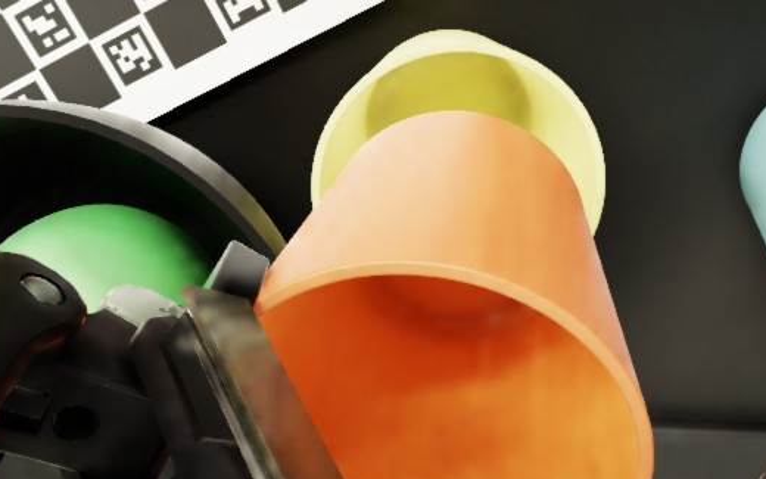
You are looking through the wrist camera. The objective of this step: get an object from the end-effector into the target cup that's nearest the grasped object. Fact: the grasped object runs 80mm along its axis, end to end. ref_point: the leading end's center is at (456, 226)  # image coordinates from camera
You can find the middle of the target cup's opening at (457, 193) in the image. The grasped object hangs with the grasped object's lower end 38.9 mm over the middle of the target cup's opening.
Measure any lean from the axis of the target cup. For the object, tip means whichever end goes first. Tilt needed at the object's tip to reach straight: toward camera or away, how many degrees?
Away, 8.4°
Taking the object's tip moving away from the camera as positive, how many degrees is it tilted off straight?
-8.4°
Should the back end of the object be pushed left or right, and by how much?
Right, 8.5°
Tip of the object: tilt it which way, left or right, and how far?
8.5° to the left
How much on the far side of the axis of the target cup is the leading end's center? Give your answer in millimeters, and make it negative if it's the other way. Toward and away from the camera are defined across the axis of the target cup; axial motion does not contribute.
-4.8
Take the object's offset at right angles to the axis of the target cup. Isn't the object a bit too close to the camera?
Yes
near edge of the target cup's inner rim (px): (439, 53)
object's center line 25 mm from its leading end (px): (446, 285)
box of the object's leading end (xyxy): [334, 108, 584, 329]
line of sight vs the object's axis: 29.6°
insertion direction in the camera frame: [0.02, -0.45, 0.89]
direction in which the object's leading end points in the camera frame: [0.14, -0.59, 0.80]
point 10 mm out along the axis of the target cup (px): (459, 205)
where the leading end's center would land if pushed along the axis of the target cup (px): (450, 176)
